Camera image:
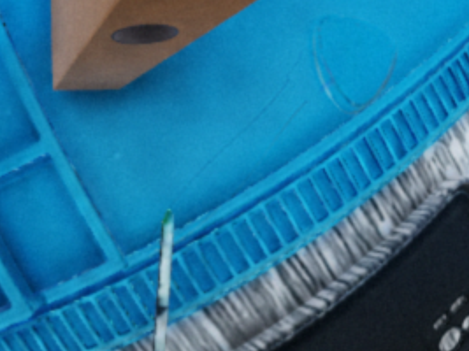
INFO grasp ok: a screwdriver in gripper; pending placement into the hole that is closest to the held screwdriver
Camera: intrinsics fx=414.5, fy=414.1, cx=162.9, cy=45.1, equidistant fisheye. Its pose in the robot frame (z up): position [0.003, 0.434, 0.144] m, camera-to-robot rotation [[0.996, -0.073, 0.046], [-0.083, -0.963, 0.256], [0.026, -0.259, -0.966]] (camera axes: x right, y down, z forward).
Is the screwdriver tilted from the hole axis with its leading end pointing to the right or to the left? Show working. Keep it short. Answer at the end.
Leading end at (169, 208)
20 mm back along its center line: (162, 307)
If it were straight, that would be at (178, 303)
The difference has a component of 16.4 px to the left
At about 5.19 px/mm, that's 16.4 / 5.19 = 3.2 mm
Its back end leans asin(3.2 / 20) = 9° that way, so its leading end points to the right
So: Right

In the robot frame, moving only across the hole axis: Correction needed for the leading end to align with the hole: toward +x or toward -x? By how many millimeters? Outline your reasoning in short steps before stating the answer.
Move to the right ≈ -1.7 mm, along [1.00, 0.01, 0.02]
Move away from the viewer ≈ -4.0 mm, along [0.02, 0.00, -1.00]
x: -1.7 × 1.0 + -4.0 × 0.02 = -1.8 mm
So: -x, 1.8 mm

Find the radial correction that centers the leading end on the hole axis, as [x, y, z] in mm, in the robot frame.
[-1.7, 0.0, 4.0]

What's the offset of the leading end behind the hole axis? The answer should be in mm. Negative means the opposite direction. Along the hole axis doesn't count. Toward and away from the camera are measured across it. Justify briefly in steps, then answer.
Leading end at (169, 208), hole at (145, 34)
Gap along the axis ≈ 33.7 mm
Pushed straight in, it lands at (153, 39)
Its miss has a component of 5.7 px away from the viewer
Scale that way ≈ 1.4 px/mm
Offset = 5.7 / 1.4 = 4.1 mm
So: 4.1

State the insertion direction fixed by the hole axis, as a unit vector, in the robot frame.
[-0.01, 1.00, 0.00]

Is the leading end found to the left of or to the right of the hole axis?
Right

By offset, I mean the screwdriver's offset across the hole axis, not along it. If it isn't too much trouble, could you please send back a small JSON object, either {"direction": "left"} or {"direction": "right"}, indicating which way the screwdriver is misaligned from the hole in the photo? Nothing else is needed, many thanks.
{"direction": "right"}

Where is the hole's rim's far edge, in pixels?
(146, 43)

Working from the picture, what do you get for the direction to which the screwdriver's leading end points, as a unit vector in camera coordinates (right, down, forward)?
[0.07, -0.93, 0.37]
